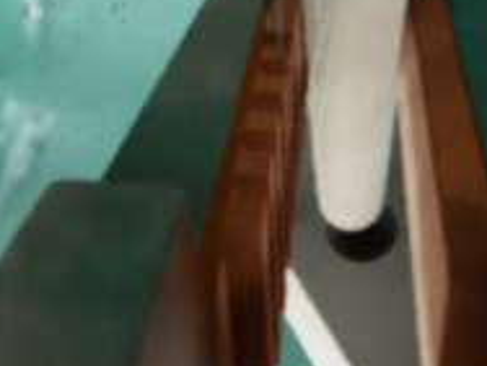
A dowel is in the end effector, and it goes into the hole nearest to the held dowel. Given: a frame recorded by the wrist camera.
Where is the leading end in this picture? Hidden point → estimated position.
(350, 200)

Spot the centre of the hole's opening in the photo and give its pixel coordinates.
(362, 229)

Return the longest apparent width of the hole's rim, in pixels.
66

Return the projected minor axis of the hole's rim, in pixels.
60

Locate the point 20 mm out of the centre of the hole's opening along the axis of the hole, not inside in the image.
(357, 165)

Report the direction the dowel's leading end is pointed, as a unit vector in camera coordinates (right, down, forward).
[0.02, 0.54, 0.84]

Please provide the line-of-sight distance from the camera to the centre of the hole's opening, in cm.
12.7 cm

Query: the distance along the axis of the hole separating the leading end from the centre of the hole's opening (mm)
9

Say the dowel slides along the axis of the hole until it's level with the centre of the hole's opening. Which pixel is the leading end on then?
(353, 228)

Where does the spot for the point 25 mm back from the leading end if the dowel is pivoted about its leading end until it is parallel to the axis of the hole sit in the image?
(342, 106)

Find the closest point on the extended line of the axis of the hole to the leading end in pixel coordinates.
(360, 201)

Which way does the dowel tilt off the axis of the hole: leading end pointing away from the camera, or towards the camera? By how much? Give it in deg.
12 deg away

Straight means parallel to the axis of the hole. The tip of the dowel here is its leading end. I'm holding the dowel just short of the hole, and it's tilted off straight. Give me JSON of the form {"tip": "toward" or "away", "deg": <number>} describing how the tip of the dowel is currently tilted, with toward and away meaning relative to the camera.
{"tip": "away", "deg": 12}

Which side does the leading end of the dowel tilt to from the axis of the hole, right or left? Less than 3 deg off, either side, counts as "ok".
ok

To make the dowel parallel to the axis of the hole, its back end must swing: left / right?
left

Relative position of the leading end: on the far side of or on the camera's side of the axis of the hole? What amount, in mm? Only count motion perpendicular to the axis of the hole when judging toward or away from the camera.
0 mm
